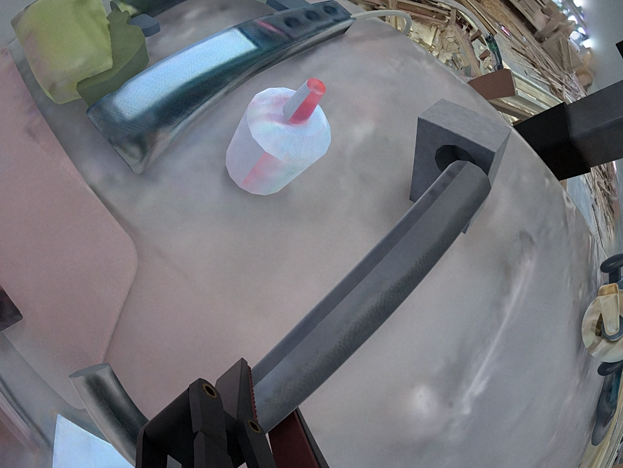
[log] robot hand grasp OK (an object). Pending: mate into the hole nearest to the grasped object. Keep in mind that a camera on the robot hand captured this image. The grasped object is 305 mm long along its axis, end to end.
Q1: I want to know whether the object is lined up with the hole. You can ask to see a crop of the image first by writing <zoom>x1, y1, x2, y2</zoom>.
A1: <zoom>350, 110, 550, 310</zoom>
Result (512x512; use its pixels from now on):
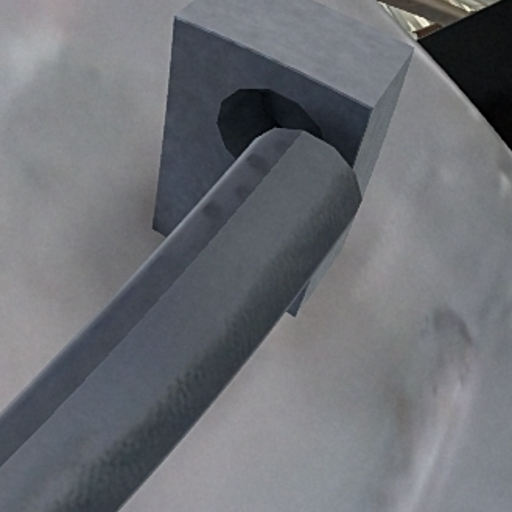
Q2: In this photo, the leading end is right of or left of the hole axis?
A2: right
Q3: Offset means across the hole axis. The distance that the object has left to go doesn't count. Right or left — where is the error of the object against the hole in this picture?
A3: Right
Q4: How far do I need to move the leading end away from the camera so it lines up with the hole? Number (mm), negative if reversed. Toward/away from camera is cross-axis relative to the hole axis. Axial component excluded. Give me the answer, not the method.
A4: 10.2
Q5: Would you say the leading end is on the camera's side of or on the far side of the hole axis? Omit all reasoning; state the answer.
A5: camera's side
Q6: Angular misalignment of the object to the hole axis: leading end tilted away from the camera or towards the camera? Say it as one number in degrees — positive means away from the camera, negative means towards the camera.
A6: -5
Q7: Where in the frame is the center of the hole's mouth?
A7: [270, 138]
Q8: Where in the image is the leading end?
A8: [305, 177]
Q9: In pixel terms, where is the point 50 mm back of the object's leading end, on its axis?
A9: [218, 287]
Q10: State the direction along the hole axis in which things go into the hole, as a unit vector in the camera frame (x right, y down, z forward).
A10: [0.72, -0.62, 0.31]
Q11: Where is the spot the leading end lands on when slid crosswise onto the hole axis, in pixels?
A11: [251, 160]
